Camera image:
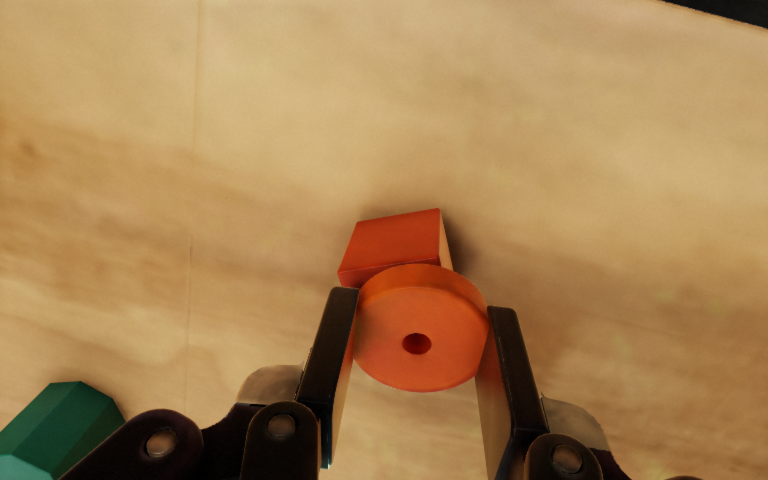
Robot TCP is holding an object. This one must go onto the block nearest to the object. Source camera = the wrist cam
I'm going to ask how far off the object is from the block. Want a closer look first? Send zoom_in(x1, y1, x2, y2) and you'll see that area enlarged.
zoom_in(290, 210, 560, 480)
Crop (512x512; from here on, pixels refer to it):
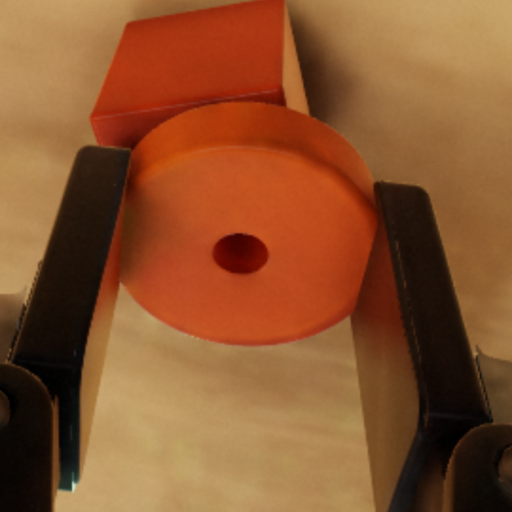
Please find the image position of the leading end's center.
x=245, y=205
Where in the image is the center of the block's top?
x=208, y=198
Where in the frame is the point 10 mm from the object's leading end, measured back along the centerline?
x=243, y=255
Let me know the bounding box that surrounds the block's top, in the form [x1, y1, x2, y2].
[84, 85, 325, 295]
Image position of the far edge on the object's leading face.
x=235, y=296
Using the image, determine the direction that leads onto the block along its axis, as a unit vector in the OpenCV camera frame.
[0.11, -0.45, 0.89]
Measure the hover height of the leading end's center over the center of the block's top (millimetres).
1.8 mm
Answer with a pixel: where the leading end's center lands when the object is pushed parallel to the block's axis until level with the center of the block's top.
x=246, y=198
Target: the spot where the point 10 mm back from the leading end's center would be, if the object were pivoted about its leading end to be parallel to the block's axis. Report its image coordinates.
x=242, y=250
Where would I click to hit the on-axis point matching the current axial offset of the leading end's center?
x=207, y=205
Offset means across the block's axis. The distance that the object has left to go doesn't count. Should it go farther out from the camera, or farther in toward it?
Farther out from the camera, 0.7 mm.
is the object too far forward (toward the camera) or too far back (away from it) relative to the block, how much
too far forward, 0.7 mm
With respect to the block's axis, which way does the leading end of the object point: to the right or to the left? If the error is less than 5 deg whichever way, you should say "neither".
neither
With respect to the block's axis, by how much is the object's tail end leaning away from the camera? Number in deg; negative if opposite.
4
